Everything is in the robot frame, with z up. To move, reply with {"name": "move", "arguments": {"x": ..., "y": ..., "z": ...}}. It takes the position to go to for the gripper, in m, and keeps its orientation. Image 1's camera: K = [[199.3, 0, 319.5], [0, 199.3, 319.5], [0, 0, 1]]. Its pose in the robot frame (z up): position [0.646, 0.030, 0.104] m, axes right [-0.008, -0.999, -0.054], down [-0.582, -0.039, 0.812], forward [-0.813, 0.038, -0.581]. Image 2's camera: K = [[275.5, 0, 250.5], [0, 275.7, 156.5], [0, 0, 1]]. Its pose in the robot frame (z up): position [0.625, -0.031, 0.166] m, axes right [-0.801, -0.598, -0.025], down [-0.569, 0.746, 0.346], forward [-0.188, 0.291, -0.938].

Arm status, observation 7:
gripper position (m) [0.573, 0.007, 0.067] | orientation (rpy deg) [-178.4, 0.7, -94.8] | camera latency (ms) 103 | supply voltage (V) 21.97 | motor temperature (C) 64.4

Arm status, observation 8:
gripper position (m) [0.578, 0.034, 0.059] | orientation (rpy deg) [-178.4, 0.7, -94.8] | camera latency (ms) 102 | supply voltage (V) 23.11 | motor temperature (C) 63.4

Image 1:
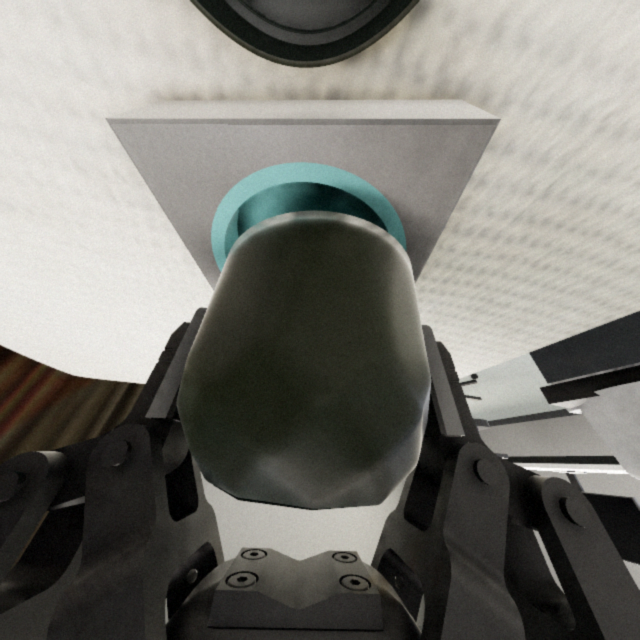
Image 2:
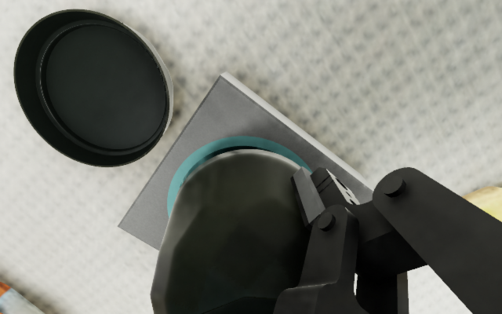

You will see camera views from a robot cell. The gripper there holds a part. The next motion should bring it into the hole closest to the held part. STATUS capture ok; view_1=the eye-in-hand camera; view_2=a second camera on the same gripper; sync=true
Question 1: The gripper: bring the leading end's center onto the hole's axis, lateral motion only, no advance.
{"name": "move", "arguments": {"x": 0.577, "y": 0.039, "z": 0.059}}
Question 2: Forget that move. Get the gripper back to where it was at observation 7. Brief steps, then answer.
Now at [0.578, 0.034, 0.059]
Move by [-0.005, -0.027, 0.008]
x: 0.578 - 0.005 = 0.573
y: 0.034 - 0.027 = 0.007
z: 0.059 + 0.008 = 0.067
Answer: {"name": "move", "arguments": {"x": 0.573, "y": 0.007, "z": 0.067}}
